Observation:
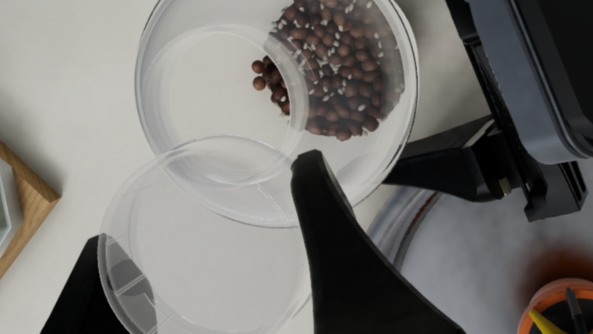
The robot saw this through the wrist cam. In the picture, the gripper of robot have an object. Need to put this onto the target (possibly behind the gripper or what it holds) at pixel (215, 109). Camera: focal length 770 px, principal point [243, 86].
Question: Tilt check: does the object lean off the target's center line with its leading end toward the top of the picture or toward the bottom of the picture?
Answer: down

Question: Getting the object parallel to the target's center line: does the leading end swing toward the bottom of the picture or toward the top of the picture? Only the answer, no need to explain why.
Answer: up

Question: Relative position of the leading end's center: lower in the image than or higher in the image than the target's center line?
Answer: lower

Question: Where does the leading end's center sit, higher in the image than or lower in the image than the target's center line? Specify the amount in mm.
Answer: lower, 26.8 mm

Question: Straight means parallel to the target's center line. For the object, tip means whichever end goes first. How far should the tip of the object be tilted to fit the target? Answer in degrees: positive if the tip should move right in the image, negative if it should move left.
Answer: +3.0°
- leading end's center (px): [226, 235]
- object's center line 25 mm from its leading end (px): [196, 258]
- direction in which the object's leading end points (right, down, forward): [0.22, 0.01, 0.98]
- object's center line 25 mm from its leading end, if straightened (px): [189, 272]
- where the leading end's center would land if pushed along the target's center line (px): [245, 217]
